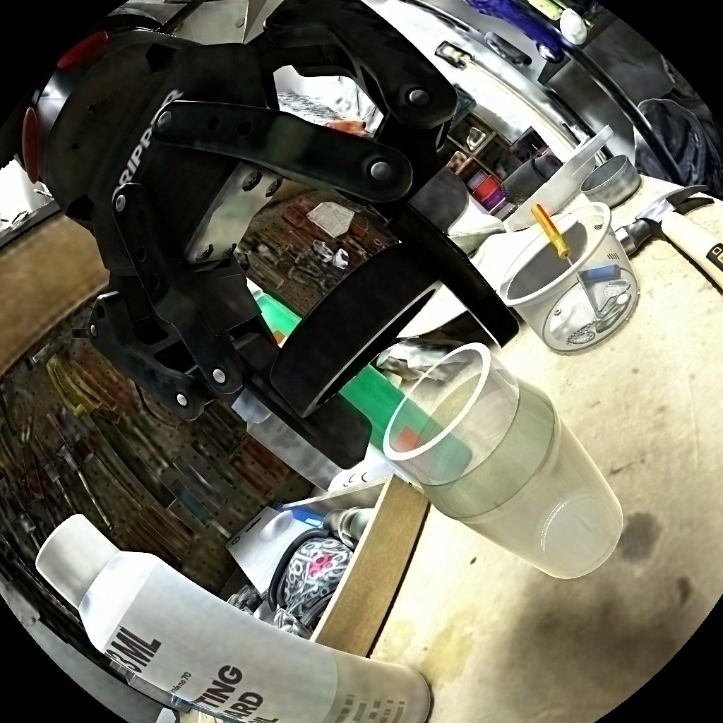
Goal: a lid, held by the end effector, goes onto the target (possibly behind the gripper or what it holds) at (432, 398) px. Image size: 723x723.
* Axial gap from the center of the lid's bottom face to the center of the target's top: 20.9 mm
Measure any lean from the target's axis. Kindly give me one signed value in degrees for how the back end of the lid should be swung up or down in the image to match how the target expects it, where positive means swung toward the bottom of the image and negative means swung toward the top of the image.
+5°
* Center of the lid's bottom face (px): (377, 348)
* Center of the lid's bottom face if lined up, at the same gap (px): (375, 347)
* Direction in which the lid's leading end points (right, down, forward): [0.69, 0.72, -0.08]
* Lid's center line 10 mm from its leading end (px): (349, 320)
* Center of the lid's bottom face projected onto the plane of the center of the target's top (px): (436, 400)
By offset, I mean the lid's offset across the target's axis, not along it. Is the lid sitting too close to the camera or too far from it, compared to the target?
Too close
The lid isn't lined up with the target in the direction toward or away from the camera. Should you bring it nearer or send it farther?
Farther
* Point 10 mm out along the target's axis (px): (406, 374)
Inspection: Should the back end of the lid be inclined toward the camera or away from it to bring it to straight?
The back end should be inclined 12° toward the camera.
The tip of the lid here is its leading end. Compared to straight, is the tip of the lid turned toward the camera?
Yes
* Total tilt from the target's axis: 13 degrees
